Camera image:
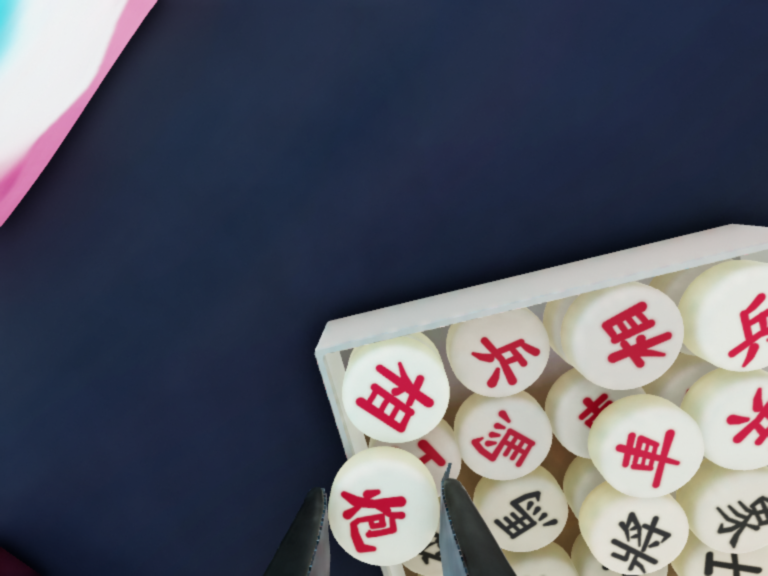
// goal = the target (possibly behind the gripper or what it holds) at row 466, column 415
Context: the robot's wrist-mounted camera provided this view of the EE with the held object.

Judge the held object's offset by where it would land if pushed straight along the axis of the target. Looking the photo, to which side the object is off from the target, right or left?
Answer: Left
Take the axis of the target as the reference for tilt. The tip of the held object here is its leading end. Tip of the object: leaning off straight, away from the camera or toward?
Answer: Away
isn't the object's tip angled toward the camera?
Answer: no
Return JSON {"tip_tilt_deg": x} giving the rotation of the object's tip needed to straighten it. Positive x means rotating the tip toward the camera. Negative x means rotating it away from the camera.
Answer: {"tip_tilt_deg": 8}
